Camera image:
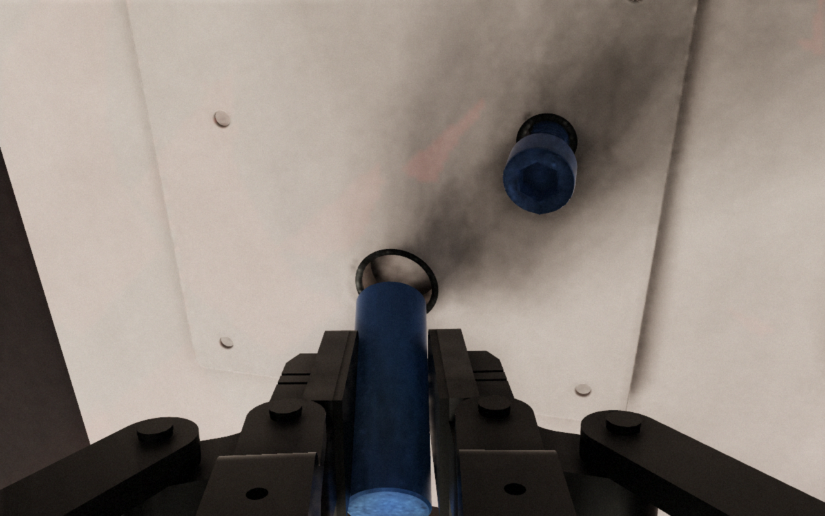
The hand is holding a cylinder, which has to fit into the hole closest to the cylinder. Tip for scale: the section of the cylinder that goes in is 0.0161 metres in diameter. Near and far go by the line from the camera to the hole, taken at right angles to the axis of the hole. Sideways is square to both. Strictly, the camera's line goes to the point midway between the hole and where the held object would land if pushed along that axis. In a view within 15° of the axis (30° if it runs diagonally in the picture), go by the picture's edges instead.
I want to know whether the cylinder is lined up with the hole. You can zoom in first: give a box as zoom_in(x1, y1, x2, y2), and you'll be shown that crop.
zoom_in(120, 76, 560, 516)
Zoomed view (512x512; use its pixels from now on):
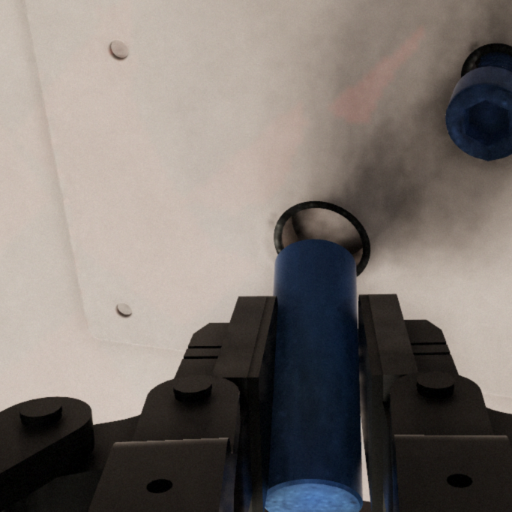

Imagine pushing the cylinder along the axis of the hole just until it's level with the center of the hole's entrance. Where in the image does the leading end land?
[321, 251]

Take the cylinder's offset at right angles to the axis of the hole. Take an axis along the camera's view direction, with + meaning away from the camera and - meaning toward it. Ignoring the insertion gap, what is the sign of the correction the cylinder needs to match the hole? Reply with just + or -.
-

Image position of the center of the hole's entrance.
[321, 244]

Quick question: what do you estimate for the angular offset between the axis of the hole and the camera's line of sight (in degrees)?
35°

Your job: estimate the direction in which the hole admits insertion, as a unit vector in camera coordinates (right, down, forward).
[0.22, -0.49, 0.84]

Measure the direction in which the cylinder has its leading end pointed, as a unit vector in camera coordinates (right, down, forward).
[-0.01, -0.72, 0.69]

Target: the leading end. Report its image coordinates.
[315, 264]

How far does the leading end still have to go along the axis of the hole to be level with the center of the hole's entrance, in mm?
4.7 mm

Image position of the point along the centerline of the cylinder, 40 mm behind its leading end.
[312, 451]

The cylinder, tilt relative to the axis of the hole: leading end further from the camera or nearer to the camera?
Nearer

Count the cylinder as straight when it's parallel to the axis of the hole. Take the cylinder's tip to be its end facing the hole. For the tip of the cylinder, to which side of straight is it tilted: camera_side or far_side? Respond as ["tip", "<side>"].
["tip", "camera_side"]

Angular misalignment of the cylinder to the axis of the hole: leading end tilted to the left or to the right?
Left

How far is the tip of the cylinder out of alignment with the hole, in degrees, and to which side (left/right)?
17 degrees, left

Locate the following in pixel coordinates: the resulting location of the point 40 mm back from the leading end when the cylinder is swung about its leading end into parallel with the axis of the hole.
[254, 403]

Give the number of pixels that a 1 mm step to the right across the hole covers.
5.0
